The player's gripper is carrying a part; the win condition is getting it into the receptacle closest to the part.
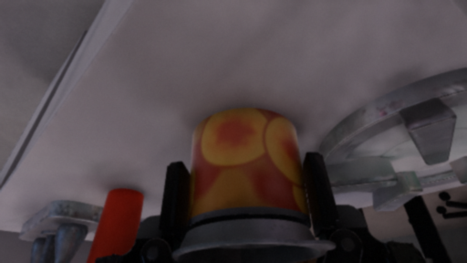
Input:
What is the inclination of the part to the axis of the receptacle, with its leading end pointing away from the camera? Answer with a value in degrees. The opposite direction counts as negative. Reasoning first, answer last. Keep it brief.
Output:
If it were straight, the part would be seen about 79° from end-on
It's seen about 78° from end-on
Its tail end leans 79 - 78 = 1° towards the camera, so its leading end points away from the camera
Final answer: 1
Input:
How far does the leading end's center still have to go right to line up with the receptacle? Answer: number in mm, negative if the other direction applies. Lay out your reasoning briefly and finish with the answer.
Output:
Leading end at (247, 235), receptacle at (248, 230)
Gap along the axis ≈ 4.6 mm
Pushed straight in, it lands at (247, 224)
Its miss has a component of 1.4 px left
Scale that way ≈ 2.04 px/mm
Offset = 1.4 / 2.04 = 0.7 mm
Final answer: 0.7
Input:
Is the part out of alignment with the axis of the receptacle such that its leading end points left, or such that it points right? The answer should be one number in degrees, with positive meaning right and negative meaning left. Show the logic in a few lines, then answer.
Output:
Leading end at (247, 235)
10 mm back along its center line: (248, 259)
If it were straight, that would be at (248, 259)
The difference has a component of 0.2 px right
At about 2.29 px/mm, that's 0.2 / 2.29 = 0.1 mm
Its tail end leans asin(0.1 / 10) = 1° that way, so its leading end points left
Final answer: -1
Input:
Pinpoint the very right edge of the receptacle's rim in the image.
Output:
(308, 228)
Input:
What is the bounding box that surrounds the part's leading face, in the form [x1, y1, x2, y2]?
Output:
[184, 218, 310, 246]
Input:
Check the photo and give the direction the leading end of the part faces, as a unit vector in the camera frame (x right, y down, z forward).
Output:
[-0.03, -0.82, 0.57]
